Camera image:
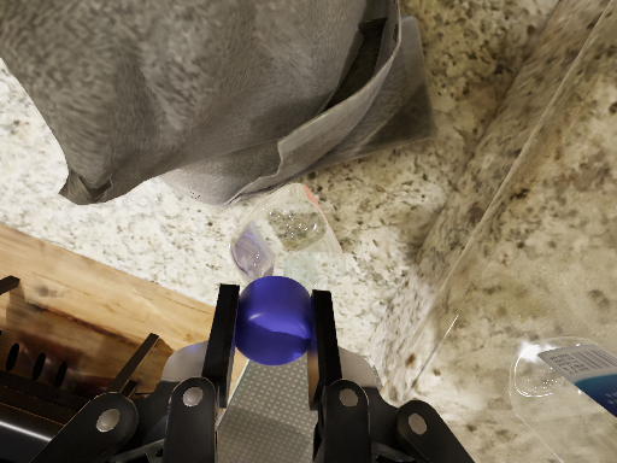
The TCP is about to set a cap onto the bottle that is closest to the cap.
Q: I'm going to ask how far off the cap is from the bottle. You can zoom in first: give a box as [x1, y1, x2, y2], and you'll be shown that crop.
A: [190, 220, 340, 370]
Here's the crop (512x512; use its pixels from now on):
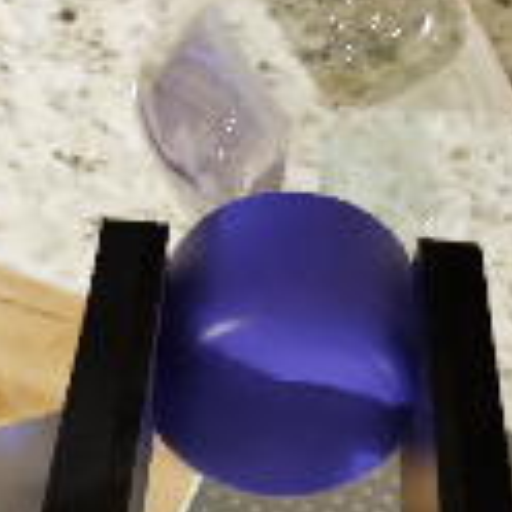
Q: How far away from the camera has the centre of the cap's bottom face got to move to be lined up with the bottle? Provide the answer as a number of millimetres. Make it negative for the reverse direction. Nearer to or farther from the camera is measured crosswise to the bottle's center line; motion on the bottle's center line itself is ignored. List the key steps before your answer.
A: Leading end at (291, 294), bottle at (329, 237)
Gap along the axis ≈ 12.4 mm
Pushed straight on, it lands at (295, 252)
Its miss has a component of 16.5 px further from the camera
Scale that way ≈ 6.9 px/mm
Offset = 16.5 / 6.9 = 2.4 mm
Answer: -2.4
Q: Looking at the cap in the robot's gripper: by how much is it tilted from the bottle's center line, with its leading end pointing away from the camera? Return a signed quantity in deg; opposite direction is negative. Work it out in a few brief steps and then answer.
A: Leading end at (291, 294)
20 mm back along its center line: (282, 415)
If it were straight, that would be at (281, 379)
The difference has a component of 38.7 px further from the camera
At about 8.41 px/mm, that's 38.7 / 8.41 = 4.6 mm
Its back end leans asin(4.6 / 20) = 13° that way, so its leading end points nearer to the camera
Answer: -13
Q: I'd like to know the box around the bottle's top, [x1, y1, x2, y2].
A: [232, 148, 424, 324]
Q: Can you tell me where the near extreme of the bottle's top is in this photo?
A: (336, 147)
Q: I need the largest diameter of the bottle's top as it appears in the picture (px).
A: 192
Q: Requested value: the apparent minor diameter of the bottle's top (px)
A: 175
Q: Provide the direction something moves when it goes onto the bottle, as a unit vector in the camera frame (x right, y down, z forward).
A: [-0.05, -0.23, 0.97]
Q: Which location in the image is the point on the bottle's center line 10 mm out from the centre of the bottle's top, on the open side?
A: (328, 270)
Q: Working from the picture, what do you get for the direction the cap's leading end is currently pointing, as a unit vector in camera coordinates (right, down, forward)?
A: [-0.05, -0.45, 0.89]
